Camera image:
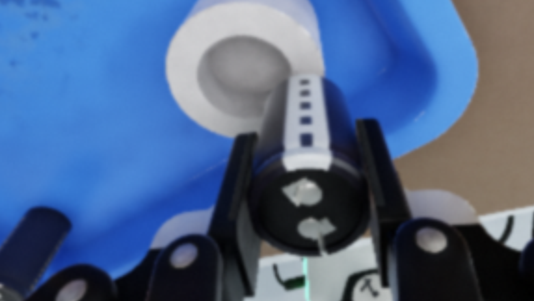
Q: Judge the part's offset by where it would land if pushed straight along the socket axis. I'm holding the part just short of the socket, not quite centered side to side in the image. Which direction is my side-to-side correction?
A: Leftward.
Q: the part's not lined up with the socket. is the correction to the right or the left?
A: to the left
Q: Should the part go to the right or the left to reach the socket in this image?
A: The left
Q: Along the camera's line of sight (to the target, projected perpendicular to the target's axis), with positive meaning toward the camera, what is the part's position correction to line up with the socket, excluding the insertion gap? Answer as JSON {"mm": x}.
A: {"mm": 6.8}
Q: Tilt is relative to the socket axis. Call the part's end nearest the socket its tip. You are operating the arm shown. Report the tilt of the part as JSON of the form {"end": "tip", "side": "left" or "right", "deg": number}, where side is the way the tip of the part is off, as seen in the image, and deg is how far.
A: {"end": "tip", "side": "right", "deg": 2}
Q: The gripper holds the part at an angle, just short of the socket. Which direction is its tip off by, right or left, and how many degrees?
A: Right, 2 degrees
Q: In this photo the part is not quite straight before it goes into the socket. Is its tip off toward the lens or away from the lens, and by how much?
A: Away from the lens, 9°
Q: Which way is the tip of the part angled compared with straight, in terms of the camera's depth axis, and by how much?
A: Away from the camera, 9°
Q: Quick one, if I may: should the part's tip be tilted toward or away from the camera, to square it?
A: Toward
